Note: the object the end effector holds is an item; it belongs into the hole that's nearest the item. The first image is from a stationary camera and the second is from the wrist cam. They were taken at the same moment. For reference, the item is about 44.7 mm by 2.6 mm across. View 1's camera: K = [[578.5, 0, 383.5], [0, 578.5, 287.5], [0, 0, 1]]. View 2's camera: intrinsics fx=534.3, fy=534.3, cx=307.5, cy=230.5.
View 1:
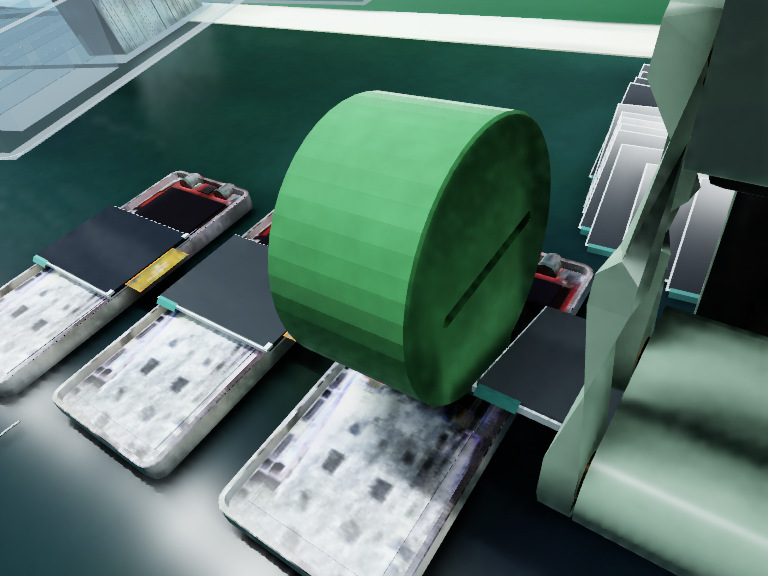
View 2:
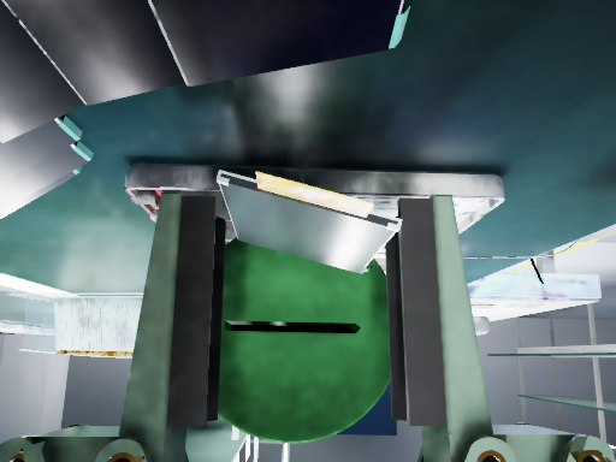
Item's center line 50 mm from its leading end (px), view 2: (308, 213)
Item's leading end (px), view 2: (302, 254)
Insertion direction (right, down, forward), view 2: [-0.03, 0.23, 0.97]
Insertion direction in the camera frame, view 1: [-0.81, -0.29, 0.52]
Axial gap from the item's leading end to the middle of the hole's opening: 5.9 mm
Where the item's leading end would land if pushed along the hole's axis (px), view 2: (302, 257)
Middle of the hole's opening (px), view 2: (292, 327)
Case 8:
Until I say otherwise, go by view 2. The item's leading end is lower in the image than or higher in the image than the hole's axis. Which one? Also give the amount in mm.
Higher, 23.5 mm
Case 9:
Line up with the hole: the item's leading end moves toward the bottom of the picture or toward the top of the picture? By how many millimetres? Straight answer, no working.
Down, 23.5 mm
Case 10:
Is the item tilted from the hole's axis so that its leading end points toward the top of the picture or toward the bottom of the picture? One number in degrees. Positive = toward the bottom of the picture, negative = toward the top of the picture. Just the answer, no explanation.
1
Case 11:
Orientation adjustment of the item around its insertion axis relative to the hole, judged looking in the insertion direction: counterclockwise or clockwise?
counterclockwise
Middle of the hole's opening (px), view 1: (490, 266)
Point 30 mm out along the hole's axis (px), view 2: (293, 321)
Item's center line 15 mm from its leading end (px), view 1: (564, 366)
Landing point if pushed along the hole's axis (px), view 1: (489, 337)
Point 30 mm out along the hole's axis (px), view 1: (614, 303)
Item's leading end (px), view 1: (509, 345)
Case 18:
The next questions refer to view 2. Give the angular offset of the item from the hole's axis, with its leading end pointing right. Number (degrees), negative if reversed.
0
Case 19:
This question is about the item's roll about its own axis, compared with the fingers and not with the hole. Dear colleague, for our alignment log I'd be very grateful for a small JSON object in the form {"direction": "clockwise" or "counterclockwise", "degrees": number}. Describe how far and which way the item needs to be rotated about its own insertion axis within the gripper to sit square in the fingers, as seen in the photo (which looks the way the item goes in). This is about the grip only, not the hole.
{"direction": "counterclockwise", "degrees": 15}
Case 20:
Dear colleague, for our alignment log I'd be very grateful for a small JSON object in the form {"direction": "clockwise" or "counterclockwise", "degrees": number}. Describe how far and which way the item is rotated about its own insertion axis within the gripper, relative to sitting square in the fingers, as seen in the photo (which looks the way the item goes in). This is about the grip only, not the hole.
{"direction": "clockwise", "degrees": 15}
